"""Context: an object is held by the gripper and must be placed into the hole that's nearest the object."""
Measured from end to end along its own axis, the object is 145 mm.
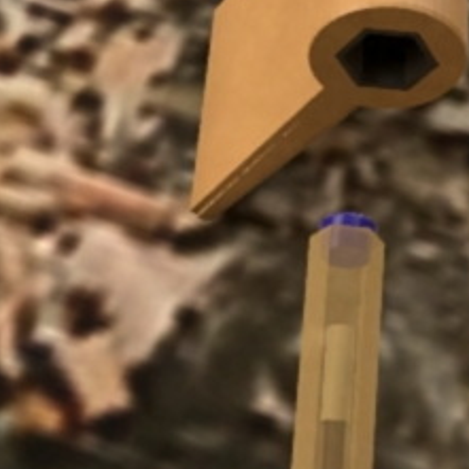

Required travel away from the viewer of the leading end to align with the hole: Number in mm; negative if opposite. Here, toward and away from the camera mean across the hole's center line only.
-4
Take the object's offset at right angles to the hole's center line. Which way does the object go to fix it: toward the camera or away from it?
Toward the camera, 4 mm.
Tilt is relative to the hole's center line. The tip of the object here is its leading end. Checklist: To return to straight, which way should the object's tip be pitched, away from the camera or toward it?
The tip should be pitched 7° away from the camera.
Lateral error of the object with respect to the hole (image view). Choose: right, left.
Left
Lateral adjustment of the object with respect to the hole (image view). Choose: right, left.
Right
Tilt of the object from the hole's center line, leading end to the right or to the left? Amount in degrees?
right, 1°
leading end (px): [348, 223]
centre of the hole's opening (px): [386, 60]
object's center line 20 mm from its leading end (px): [336, 404]
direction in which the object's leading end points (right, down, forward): [0.09, -0.91, 0.41]
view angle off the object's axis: 63°
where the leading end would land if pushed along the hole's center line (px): [355, 84]
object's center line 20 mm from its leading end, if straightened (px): [339, 395]
